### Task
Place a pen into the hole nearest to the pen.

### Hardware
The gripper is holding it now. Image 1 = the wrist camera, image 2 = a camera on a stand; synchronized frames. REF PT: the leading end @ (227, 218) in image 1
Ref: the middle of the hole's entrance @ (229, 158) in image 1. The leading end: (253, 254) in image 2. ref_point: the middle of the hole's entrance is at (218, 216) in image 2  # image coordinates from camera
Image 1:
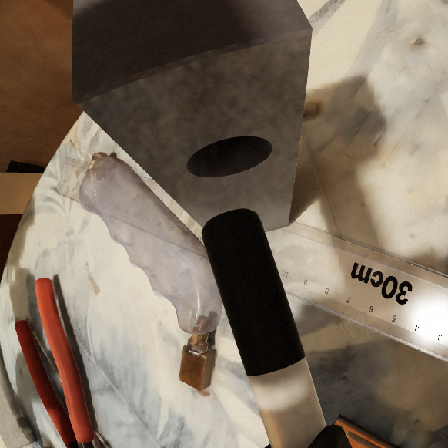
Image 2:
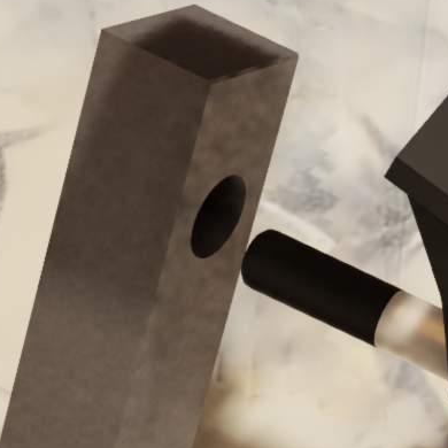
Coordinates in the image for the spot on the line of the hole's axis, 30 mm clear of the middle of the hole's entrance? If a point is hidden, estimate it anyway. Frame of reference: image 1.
(266, 304)
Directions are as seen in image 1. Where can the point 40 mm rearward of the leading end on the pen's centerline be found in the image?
(289, 408)
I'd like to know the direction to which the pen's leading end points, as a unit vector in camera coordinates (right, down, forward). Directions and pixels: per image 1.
[-0.31, -0.94, 0.15]
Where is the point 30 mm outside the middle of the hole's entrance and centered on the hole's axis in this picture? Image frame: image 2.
(344, 280)
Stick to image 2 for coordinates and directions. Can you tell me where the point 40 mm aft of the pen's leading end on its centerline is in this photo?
(433, 339)
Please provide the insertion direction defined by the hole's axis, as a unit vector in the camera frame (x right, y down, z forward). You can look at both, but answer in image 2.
[-0.83, -0.40, 0.40]
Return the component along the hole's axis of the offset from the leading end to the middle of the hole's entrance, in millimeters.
11.5 mm
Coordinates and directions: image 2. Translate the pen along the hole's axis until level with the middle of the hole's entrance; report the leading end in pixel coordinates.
(206, 230)
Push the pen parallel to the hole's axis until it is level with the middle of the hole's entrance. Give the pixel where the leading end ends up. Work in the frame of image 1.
(215, 166)
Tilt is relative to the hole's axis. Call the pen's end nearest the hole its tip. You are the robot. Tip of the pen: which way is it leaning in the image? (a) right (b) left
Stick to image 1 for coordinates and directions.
b
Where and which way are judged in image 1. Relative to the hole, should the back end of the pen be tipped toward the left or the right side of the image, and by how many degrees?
Toward the left side, 4.8 degrees
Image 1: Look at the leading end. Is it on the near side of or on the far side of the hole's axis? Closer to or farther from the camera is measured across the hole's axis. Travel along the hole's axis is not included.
Far side
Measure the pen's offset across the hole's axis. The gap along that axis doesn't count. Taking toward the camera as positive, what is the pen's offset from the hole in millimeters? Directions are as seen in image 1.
-2.3 mm
